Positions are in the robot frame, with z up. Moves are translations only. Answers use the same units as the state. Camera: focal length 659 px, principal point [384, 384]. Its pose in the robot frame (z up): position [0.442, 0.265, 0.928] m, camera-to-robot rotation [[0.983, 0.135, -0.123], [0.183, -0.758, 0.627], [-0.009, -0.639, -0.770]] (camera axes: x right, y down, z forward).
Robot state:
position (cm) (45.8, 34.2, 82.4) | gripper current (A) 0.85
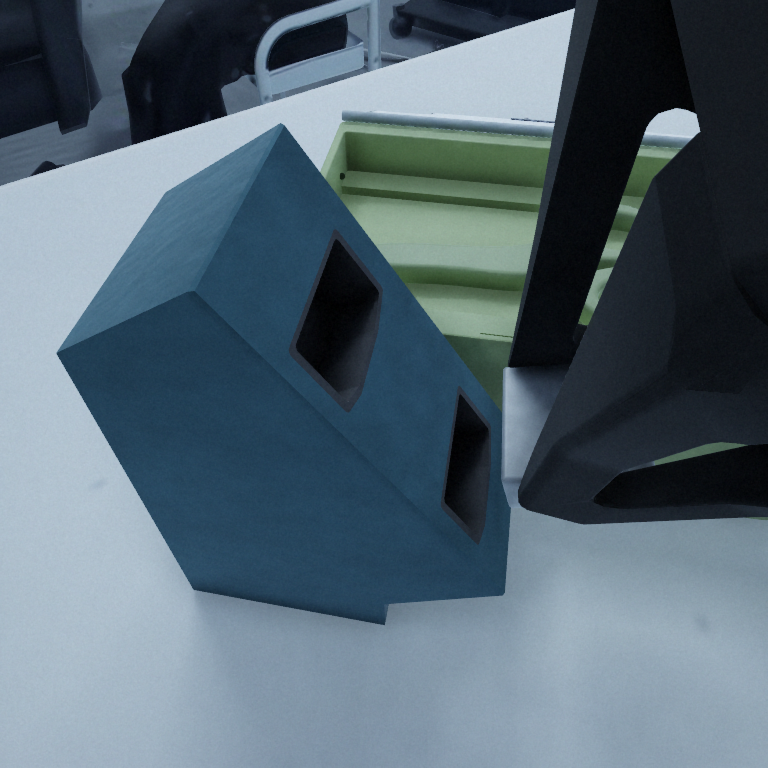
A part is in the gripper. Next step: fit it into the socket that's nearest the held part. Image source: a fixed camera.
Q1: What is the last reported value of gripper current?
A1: 0.85 A

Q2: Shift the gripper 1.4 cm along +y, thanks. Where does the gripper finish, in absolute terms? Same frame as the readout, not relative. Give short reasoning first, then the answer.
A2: Now at (45.8, 34.2, 82.4)
Move by (0.0, 1.4, 0.0)
x: 45.8 + 0.0 = 45.8
y: 34.2 + 1.4 = 35.6
z: 82.4 + 0.0 = 82.4
Answer: (45.8, 35.6, 82.4)

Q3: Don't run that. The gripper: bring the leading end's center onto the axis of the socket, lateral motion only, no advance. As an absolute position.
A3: (45.9, 33.8, 82.3)
